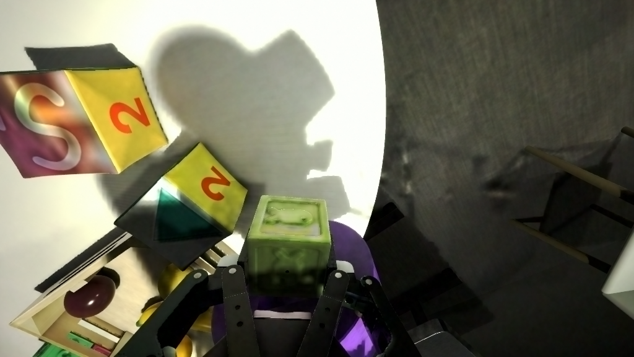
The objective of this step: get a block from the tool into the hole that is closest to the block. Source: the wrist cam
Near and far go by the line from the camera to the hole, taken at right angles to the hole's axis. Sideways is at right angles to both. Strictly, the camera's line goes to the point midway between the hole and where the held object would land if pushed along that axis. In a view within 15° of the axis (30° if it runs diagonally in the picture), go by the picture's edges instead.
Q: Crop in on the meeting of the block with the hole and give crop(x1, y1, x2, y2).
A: crop(190, 157, 390, 357)
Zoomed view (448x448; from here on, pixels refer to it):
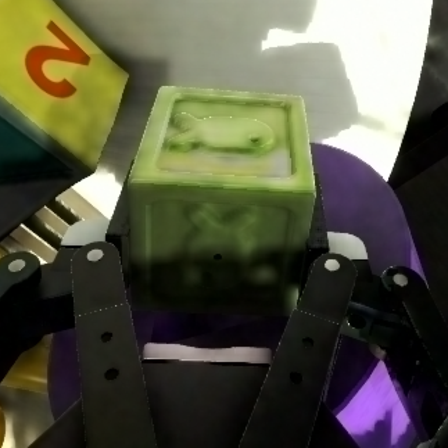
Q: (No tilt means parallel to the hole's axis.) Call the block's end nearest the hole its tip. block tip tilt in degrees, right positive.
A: -23.2
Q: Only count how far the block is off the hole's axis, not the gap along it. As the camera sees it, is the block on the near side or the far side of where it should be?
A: the near side
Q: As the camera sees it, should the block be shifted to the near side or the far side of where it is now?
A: the far side
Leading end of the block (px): [219, 251]
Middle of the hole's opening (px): [224, 265]
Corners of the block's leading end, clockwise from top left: [159, 196], [287, 203], [294, 319], [129, 313]
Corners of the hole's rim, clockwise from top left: [171, 230], [286, 197], [293, 310], [149, 348]
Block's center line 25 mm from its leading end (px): [223, 199]
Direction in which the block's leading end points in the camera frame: [-0.11, 0.89, 0.44]
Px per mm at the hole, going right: 2.6
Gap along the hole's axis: 14.8 mm
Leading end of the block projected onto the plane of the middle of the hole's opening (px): [234, 276]
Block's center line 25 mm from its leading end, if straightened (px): [192, 204]
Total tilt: 25.5 degrees
